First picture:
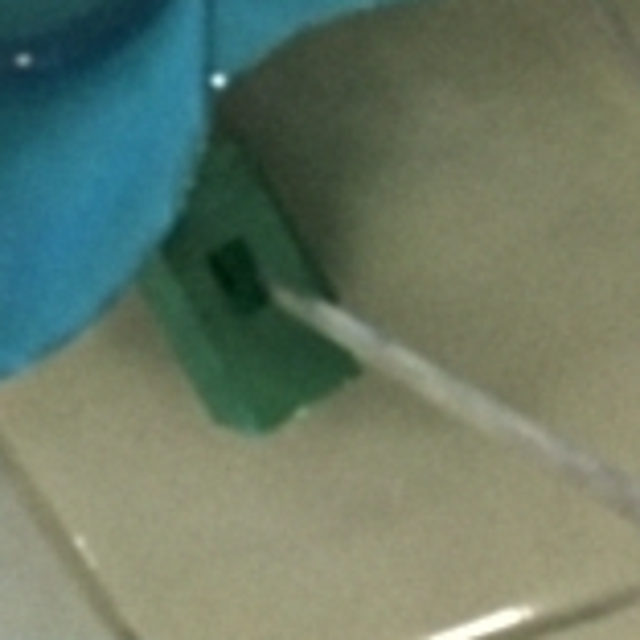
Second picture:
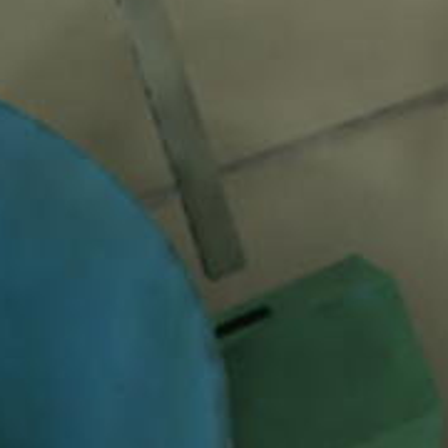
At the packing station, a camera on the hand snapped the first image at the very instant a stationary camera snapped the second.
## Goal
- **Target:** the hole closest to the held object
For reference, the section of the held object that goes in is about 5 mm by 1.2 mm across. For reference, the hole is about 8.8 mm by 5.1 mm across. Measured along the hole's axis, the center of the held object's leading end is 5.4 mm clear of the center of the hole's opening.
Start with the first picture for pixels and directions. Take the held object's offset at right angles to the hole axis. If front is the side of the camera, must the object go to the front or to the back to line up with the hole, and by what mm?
To the front, 1.7 mm.
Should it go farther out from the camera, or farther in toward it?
Farther in toward the camera, 1.7 mm.
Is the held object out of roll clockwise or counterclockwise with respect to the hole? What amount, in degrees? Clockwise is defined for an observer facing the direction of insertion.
7 degrees counterclockwise
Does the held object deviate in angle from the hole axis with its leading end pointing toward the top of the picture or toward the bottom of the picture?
Up
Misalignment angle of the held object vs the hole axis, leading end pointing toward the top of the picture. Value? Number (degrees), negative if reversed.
7
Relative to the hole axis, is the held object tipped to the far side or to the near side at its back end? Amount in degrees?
5 degrees to the near side
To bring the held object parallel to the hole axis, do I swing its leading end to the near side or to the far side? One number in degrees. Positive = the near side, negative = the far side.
5
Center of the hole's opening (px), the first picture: [240, 278]
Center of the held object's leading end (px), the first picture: [271, 286]
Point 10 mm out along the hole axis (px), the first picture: [271, 282]
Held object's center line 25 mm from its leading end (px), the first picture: [334, 325]
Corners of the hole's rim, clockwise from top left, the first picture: [203, 255], [240, 233], [276, 299], [239, 322]
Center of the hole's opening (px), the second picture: [236, 324]
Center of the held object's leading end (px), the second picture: [227, 273]
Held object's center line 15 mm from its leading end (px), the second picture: [190, 152]
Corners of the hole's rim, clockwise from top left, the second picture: [195, 335], [266, 304], [277, 312], [205, 344]
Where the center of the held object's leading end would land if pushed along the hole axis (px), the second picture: [245, 317]
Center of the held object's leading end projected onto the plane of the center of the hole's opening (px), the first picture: [254, 283]
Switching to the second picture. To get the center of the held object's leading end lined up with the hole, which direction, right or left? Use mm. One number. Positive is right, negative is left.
-1.2
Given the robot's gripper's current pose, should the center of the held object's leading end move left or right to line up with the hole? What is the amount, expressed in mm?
1.2 mm left
